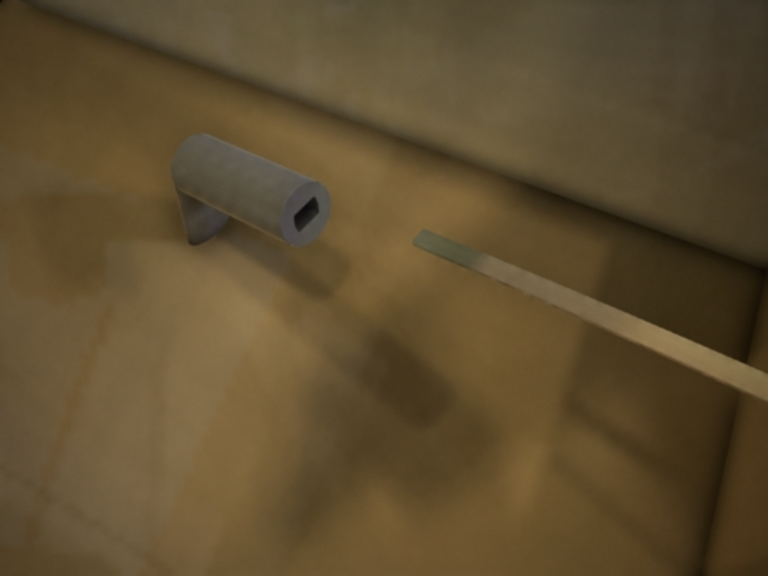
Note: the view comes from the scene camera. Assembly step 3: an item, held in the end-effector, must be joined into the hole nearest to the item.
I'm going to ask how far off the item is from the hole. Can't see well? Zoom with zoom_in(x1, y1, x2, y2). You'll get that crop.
zoom_in(230, 60, 570, 400)
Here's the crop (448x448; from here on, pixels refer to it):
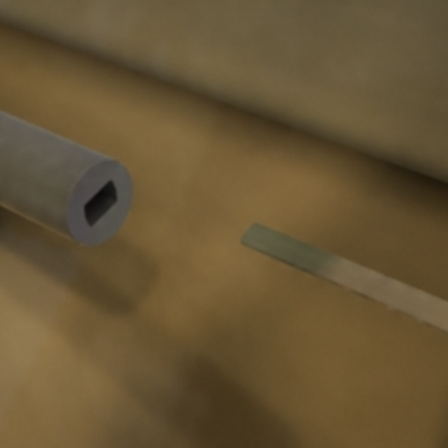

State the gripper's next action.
Swing the item's back end 7° away from the camera, pivoting on its leading end. Turn it 7° clockwise, as seen from its back end. Move the item 5.8 mm down in the image and 8.0 mm towards the camera. Then slide it straight in.

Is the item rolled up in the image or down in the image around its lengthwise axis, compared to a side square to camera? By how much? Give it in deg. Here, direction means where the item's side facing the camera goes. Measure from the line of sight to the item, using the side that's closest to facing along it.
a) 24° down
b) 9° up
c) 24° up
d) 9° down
c
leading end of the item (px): [247, 233]
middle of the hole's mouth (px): [100, 203]
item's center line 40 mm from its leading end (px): [429, 316]
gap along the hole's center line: 26.3 mm
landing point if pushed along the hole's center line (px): [140, 186]
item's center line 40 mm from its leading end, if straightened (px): [445, 319]
